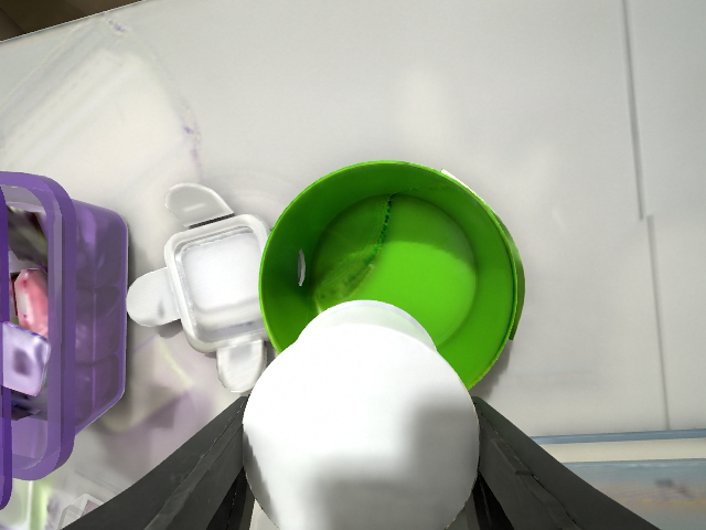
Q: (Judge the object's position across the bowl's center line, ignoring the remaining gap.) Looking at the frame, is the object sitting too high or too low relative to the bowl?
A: Too low
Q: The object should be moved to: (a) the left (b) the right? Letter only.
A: b
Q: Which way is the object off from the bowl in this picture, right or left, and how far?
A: Left, 2 mm
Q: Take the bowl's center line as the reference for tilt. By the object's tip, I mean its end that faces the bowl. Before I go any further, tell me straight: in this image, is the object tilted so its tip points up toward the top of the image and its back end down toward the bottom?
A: No
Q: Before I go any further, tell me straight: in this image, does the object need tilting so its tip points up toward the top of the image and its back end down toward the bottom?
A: Yes
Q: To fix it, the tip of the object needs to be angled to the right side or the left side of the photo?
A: It needs to be angled to the right side.
